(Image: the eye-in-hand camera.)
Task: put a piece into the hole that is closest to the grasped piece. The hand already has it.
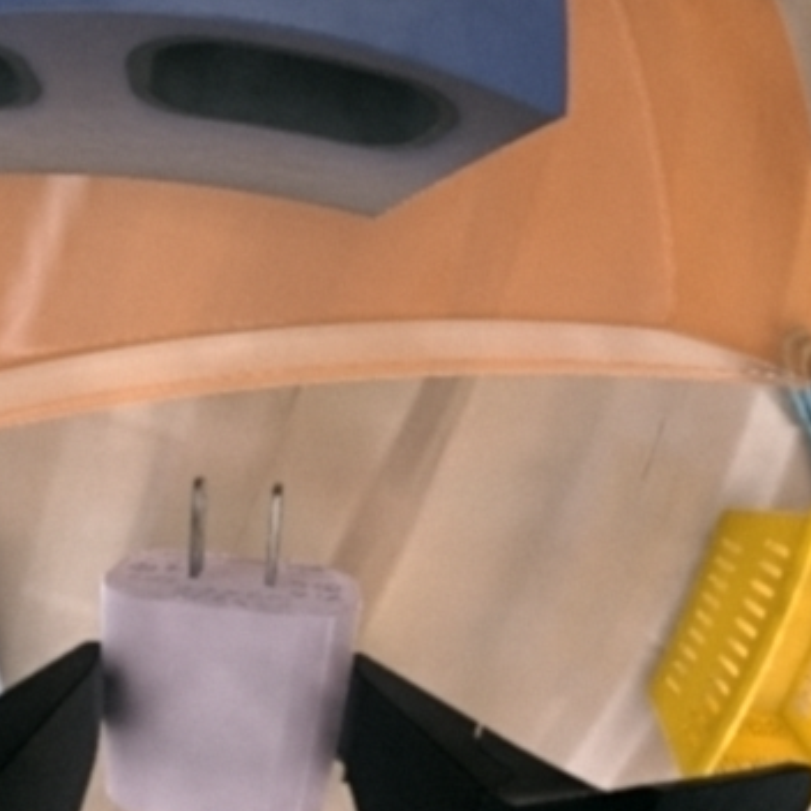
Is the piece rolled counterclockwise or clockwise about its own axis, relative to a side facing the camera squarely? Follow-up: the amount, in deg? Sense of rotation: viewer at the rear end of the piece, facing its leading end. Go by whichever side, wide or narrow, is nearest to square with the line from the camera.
counterclockwise, 6.3°
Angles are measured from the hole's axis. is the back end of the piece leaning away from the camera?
no
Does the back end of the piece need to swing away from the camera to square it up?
Yes
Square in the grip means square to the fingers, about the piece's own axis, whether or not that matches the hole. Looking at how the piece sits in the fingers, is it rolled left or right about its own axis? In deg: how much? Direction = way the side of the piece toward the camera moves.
left, 11.3°
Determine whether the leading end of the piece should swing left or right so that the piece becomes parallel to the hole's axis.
right
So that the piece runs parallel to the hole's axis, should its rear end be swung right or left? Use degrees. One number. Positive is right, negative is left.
-5.7
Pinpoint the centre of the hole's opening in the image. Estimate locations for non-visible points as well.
[290, 97]
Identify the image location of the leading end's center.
[239, 479]
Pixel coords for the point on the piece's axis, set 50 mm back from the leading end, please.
[220, 744]
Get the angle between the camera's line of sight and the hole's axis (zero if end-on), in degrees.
65.4°
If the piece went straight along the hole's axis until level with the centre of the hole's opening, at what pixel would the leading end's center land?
[294, 98]
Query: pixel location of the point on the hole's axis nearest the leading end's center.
[234, 479]
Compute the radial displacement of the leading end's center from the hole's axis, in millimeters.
0.8 mm
